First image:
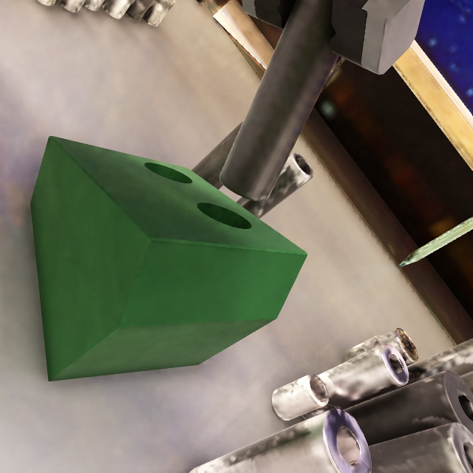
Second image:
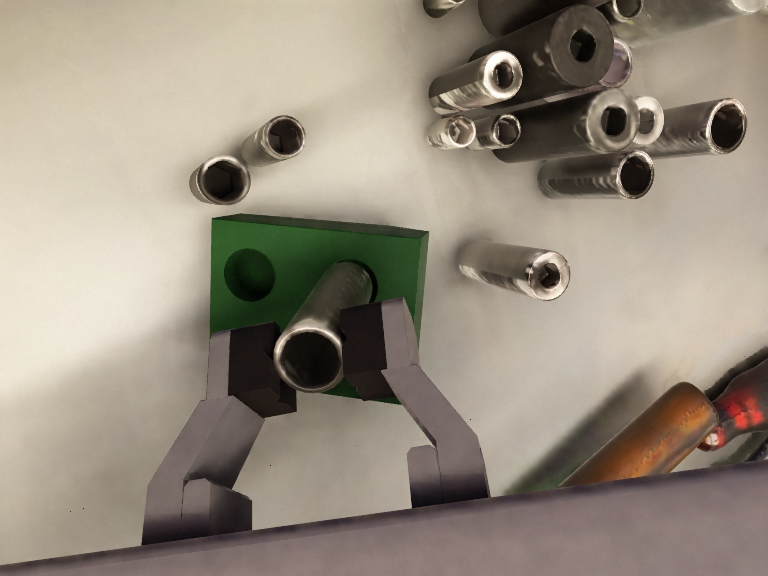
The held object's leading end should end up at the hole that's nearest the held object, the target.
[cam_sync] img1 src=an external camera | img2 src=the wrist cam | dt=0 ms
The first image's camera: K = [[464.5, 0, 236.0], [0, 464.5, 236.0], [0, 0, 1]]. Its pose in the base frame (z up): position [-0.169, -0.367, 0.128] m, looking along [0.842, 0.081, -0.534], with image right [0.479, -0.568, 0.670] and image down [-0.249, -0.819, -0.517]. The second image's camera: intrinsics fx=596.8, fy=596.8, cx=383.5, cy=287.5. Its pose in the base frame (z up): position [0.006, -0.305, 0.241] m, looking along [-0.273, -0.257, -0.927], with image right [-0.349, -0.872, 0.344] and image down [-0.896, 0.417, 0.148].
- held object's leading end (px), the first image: (243, 188)
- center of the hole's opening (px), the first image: (224, 215)
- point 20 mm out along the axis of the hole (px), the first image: (248, 157)
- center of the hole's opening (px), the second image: (350, 286)
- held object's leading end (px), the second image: (346, 286)
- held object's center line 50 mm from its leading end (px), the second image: (320, 340)
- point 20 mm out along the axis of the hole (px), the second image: (334, 298)
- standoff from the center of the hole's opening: 10.2 mm
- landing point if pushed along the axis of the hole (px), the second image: (354, 281)
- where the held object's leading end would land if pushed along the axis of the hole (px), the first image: (230, 217)
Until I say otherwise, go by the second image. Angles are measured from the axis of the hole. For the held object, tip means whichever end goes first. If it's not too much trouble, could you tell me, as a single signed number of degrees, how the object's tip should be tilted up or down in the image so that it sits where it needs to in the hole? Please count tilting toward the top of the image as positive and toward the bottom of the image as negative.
-4.3°
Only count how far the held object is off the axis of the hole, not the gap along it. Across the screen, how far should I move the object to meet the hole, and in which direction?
1.2 mm to the left
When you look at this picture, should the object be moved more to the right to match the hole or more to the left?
left
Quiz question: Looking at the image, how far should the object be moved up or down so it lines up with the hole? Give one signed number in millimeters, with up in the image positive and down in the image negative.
-1.9 mm
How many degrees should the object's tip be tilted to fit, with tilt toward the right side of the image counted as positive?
6.7°
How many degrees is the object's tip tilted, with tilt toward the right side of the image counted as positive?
-6.7°
